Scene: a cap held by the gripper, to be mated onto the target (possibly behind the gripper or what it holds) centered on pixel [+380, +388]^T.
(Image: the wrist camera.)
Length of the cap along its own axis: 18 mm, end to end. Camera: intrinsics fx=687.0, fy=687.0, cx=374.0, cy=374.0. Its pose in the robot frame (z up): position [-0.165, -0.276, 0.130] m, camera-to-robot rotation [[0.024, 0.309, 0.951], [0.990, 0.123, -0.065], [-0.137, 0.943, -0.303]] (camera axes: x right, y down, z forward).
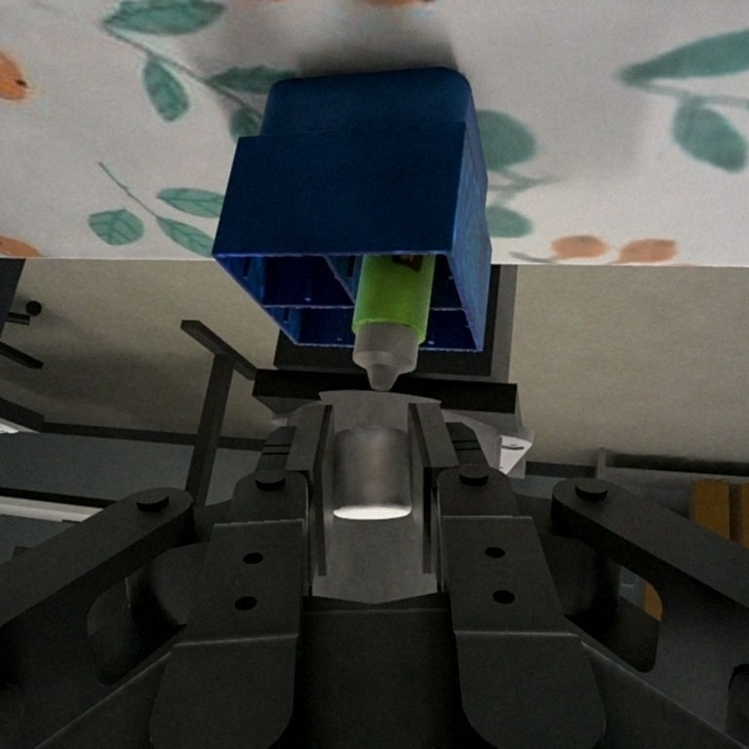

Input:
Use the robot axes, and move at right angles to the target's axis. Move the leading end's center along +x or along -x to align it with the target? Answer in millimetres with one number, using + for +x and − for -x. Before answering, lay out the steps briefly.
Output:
Move right ≈ 0.7 mm, along [0.06, 1.00, 0.00]
Move farther from the camera ≈ -3.9 mm, along [1.00, -0.06, 0.00]
x: 0.7 × 0.06 + -3.9 × 1.0 = -3.9 mm
=> -3.9

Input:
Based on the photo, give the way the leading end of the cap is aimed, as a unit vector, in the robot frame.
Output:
[0.02, -0.16, -0.99]

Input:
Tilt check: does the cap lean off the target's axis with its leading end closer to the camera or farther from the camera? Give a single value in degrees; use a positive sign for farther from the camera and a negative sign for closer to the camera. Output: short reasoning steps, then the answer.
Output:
If it were straight, the cap would be seen about 77° from end-on
It's seen about 76° from end-on
Its tail end leans 77 - 76 = 1° closer to the camera, so its leading end points farther from the camera
=> 1

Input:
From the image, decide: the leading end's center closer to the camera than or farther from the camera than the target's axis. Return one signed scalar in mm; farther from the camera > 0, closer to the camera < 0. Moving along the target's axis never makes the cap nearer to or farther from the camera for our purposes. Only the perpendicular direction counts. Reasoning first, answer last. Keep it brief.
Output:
Leading end at (370, 435), target at (380, 388)
Gap along the axis ≈ 10.8 mm
Pushed straight on, it lands at (376, 392)
Its miss has a component of 4.6 px farther from the camera
Scale that way ≈ 1.19 px/mm
Offset = 4.6 / 1.19 = 3.9 mm
=> 3.9

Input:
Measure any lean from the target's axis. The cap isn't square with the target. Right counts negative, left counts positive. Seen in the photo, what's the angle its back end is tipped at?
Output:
-9°

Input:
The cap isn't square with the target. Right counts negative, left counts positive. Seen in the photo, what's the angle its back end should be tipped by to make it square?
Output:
9°
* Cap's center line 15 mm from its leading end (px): (371, 499)
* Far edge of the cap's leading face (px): (369, 444)
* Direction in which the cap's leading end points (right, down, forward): [-0.02, -0.94, 0.33]
